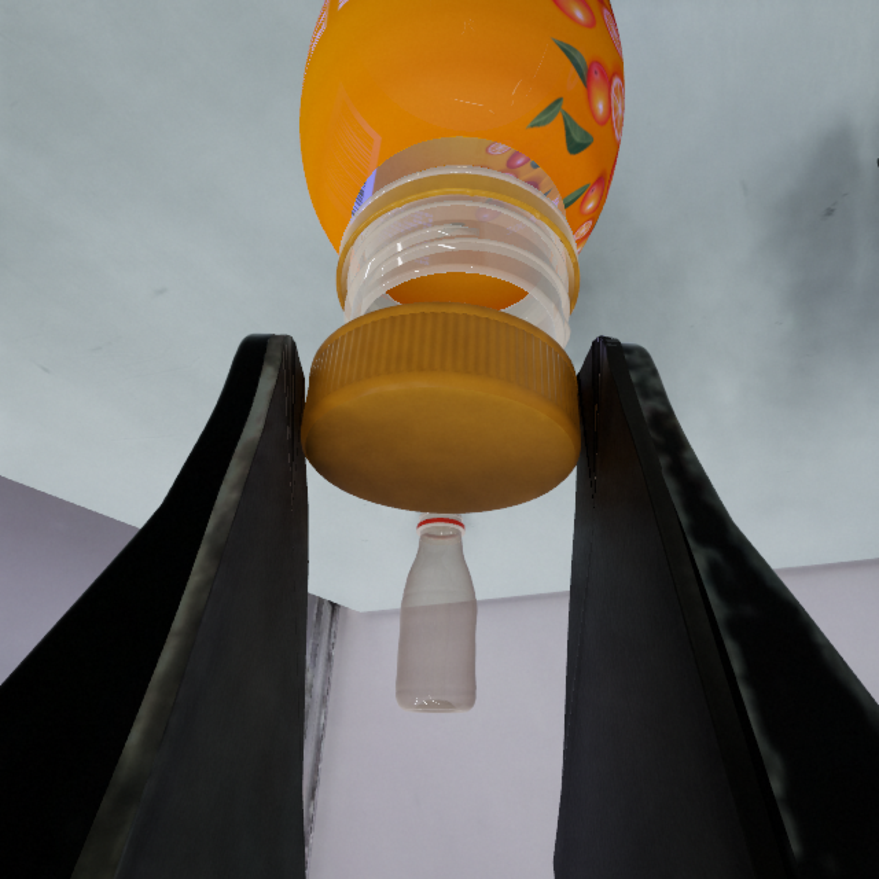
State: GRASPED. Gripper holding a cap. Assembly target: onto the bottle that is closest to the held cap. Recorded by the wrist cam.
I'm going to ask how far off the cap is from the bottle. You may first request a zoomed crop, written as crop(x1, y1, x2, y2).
crop(220, 120, 710, 610)
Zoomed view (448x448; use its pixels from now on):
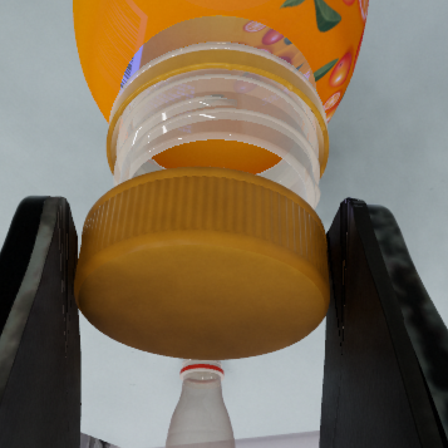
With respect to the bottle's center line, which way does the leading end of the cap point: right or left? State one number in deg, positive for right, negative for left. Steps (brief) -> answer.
Leading end at (203, 251)
10 mm back along its center line: (201, 304)
If it were straight, that would be at (202, 304)
The difference has a component of 1.2 px left
At about 6.4 px/mm, that's 1.2 / 6.4 = 0.2 mm
Its back end leans asin(0.2 / 10) = 1° that way, so its leading end points right
So: 1
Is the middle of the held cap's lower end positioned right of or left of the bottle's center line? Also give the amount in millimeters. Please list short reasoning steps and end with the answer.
Leading end at (203, 251), bottle at (216, 210)
Gap along the axis ≈ 7.1 mm
Pushed straight on, it lands at (204, 218)
Its miss has a component of 11.3 px left
Scale that way ≈ 5.81 px/mm
Offset = 11.3 / 5.81 = 1.9 mm
So: Left, 1.9 mm
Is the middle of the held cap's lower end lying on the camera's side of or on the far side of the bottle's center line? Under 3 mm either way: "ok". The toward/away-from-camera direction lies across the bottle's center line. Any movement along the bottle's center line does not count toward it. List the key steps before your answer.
Leading end at (203, 251), bottle at (216, 210)
Gap along the axis ≈ 7.1 mm
Pushed straight on, it lands at (204, 218)
Its miss has a component of 7.9 px away from the camera
Scale that way ≈ 3.77 px/mm
Offset = 7.9 / 3.77 = 2.1 mm
So: ok
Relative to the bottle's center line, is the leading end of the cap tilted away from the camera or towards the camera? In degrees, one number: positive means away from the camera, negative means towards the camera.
-1
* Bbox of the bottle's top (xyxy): [117, 133, 315, 265]
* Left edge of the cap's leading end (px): (85, 248)
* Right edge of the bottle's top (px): (315, 212)
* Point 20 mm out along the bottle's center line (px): (215, 314)
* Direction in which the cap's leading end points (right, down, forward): [0.04, -0.87, 0.50]
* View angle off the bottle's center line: 50 degrees
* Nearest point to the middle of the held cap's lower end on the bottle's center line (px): (215, 244)
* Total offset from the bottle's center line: 2.9 mm
